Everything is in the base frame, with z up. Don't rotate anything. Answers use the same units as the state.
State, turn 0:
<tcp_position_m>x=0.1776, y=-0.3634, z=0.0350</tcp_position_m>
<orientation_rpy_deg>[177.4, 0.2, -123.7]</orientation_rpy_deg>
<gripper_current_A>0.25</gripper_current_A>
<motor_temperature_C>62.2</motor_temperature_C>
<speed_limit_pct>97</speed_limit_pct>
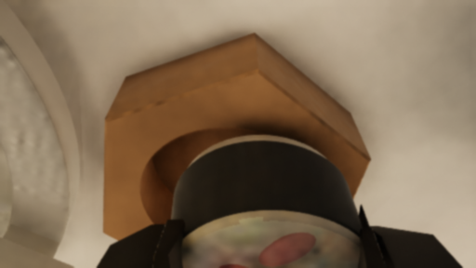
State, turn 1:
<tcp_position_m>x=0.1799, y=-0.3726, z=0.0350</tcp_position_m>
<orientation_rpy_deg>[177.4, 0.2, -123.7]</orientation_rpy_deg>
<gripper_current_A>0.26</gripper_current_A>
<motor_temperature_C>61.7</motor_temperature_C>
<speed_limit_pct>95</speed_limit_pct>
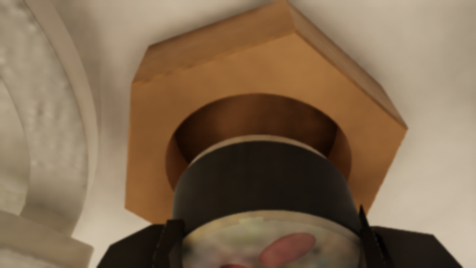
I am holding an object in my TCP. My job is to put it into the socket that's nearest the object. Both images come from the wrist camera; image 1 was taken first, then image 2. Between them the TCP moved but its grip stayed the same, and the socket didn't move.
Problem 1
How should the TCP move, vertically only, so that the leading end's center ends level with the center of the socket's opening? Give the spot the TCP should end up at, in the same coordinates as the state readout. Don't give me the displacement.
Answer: x=0.1799, y=-0.3726, z=0.0334

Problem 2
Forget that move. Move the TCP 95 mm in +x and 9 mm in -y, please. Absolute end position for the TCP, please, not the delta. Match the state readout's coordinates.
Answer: x=0.2749, y=-0.3816, z=0.0350
